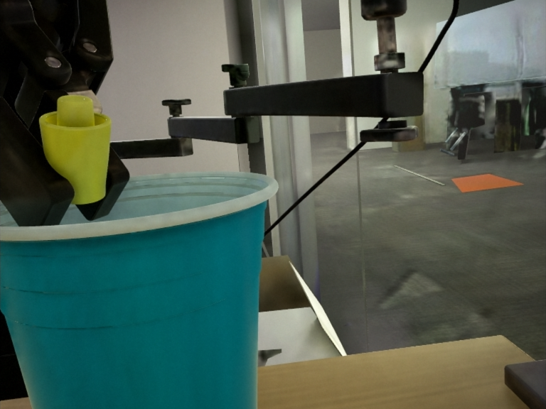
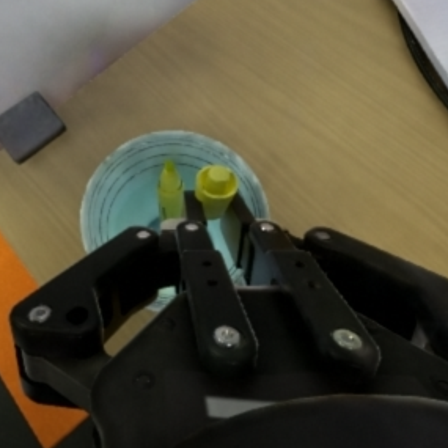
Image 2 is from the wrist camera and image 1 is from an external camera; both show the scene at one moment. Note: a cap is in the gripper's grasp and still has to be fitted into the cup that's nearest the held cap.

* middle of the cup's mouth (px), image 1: (126, 193)
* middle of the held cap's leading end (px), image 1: (78, 194)
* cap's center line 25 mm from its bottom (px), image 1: (75, 109)
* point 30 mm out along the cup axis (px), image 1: (114, 98)
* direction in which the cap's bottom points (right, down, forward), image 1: [-0.10, 0.91, 0.40]
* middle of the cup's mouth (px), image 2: (171, 213)
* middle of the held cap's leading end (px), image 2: (209, 207)
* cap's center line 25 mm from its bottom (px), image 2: (218, 177)
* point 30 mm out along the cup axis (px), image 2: (170, 195)
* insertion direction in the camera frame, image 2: [0.10, 0.32, 0.94]
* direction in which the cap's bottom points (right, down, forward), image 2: [0.01, 0.56, 0.83]
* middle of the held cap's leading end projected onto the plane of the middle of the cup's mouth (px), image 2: (209, 209)
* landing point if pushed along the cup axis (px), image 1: (80, 205)
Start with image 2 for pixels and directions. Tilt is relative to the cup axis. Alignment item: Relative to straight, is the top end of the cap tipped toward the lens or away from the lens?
The top end is tipped 16° away from the lens.
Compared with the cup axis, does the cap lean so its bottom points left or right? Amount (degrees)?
left, 3°
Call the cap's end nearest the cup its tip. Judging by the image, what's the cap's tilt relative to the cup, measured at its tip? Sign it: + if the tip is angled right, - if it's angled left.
-3°
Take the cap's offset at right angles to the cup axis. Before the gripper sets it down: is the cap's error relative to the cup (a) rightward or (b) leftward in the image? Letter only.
a
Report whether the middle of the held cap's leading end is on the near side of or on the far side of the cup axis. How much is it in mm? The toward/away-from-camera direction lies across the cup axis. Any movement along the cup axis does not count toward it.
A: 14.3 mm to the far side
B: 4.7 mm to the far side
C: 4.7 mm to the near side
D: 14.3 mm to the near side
B
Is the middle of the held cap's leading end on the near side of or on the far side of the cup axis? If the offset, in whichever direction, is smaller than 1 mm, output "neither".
far side
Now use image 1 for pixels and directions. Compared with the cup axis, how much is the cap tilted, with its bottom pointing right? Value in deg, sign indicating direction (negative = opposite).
-6
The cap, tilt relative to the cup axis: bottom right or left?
left
